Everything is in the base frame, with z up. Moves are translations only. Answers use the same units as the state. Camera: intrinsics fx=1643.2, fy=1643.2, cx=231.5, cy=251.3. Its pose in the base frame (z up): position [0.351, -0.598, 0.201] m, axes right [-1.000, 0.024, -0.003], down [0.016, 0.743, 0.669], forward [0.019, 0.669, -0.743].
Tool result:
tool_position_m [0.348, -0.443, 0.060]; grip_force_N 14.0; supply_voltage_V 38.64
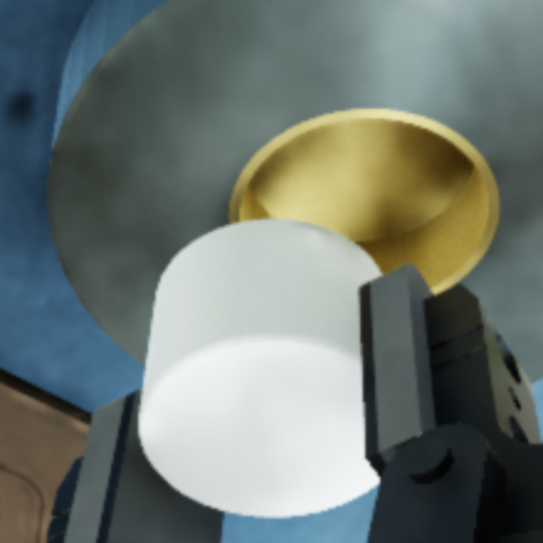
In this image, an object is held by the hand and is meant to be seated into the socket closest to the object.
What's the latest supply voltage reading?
38.64 V

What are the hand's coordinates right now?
[0.348, -0.443, 0.060]

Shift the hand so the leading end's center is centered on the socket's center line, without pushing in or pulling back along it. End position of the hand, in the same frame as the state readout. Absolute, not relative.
[0.335, -0.446, 0.060]

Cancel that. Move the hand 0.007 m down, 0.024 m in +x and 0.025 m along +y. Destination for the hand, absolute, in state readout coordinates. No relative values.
[0.372, -0.418, 0.053]
